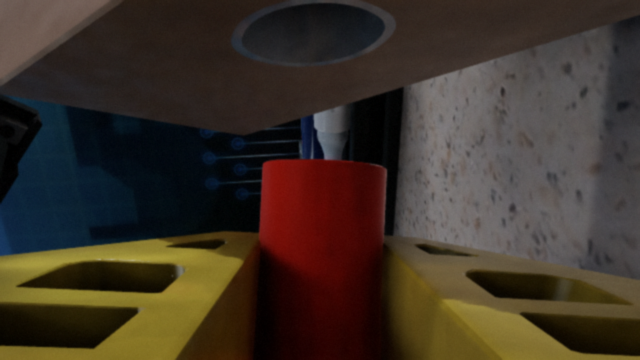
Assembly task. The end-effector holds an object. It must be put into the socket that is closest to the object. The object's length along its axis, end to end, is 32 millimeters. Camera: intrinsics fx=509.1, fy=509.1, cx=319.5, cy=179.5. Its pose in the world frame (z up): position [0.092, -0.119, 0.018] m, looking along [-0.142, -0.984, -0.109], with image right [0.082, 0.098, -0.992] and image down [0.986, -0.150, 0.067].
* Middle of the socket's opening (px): [313, 37]
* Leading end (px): [324, 166]
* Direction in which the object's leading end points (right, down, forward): [0.05, -1.00, 0.07]
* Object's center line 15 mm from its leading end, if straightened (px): [335, 287]
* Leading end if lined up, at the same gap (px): [323, 165]
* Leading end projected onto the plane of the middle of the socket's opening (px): [314, 38]

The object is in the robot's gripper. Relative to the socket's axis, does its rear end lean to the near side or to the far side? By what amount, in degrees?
4 degrees to the far side

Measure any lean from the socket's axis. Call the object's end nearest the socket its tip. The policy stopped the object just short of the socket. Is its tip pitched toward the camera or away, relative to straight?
Its tip is pitched toward the camera.

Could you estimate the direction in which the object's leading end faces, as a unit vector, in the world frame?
[-0.99, 0.08, -0.12]

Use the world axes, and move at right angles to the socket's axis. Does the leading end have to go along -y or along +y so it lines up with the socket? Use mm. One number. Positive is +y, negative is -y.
+0.6

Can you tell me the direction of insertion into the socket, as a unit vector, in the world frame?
[-1.00, 0.00, 0.00]

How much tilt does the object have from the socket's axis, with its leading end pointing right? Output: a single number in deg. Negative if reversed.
+8

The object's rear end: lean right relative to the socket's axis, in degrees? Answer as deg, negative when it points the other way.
-8
